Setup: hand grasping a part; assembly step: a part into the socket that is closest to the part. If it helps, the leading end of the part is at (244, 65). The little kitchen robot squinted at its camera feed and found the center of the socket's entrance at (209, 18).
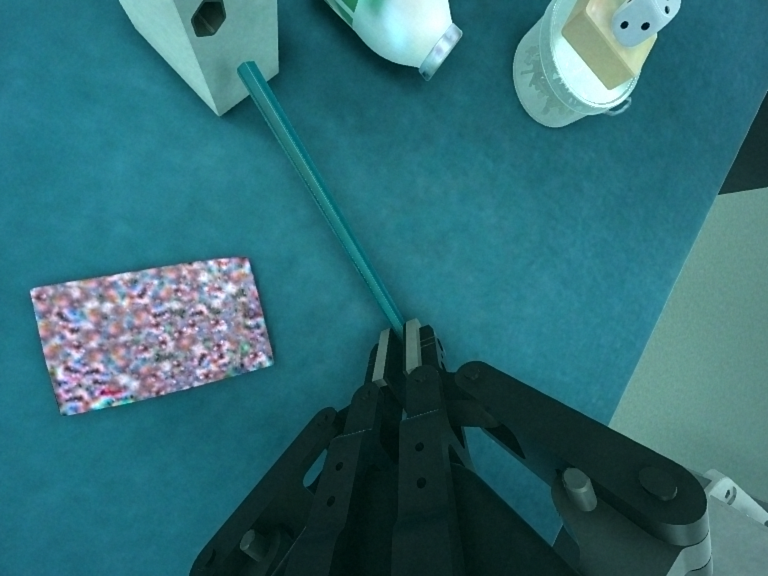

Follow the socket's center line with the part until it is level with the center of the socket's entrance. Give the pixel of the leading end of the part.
(221, 38)
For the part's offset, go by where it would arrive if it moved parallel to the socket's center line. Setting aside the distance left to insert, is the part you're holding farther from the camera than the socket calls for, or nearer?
Farther
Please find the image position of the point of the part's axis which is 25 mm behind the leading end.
(288, 138)
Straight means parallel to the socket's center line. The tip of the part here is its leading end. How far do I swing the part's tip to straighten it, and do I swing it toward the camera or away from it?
6°, away from the camera
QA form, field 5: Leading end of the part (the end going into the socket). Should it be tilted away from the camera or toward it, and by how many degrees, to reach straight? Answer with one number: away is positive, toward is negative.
6°
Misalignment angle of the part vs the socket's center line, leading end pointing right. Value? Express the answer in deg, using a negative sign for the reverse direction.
13
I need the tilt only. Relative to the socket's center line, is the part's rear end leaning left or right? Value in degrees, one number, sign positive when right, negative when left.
-13
